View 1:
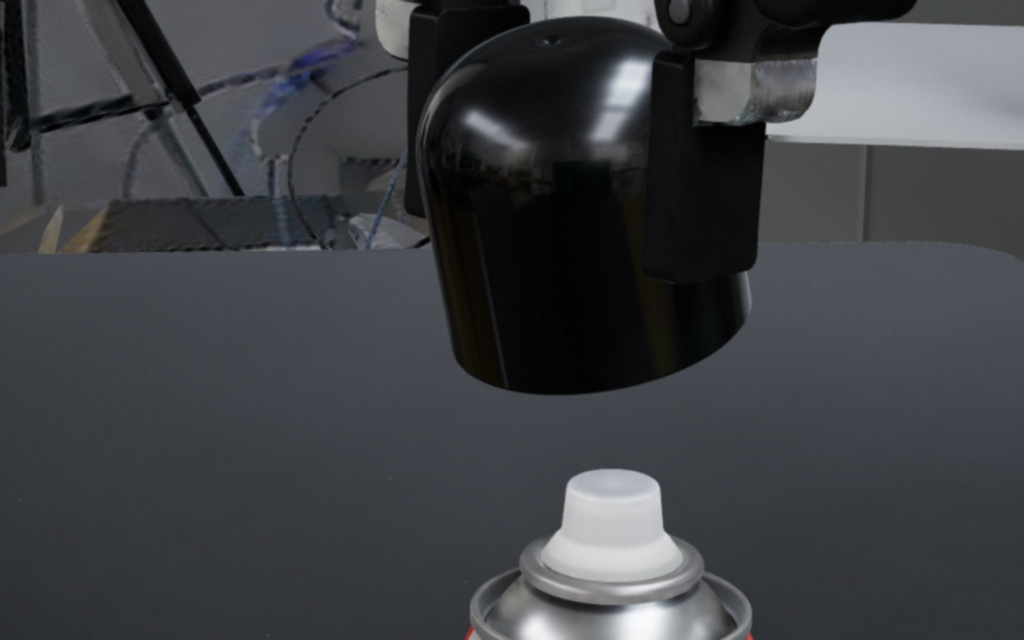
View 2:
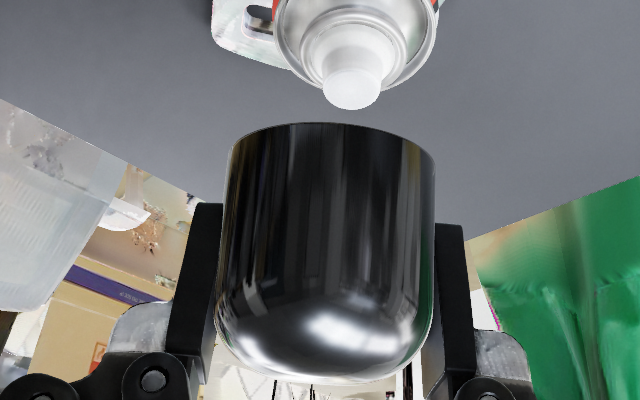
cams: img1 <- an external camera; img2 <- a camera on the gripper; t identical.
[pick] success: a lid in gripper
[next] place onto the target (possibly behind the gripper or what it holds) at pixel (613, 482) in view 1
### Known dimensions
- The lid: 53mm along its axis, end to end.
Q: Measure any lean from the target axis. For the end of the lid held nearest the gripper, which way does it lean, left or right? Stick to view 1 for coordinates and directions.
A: left
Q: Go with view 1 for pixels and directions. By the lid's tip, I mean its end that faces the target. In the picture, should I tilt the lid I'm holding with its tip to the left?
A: Yes
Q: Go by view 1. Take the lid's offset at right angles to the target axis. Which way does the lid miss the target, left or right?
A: left
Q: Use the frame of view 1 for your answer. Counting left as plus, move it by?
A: -2.8 mm
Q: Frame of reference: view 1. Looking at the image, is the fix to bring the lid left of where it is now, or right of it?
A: The fix is to bring it right.
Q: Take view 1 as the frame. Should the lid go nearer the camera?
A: Yes
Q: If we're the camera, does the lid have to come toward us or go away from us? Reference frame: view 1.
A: toward us
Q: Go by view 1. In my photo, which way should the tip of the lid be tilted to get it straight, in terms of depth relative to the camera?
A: Toward the camera
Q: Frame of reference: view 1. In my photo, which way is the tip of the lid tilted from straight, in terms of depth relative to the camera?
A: Away from the camera
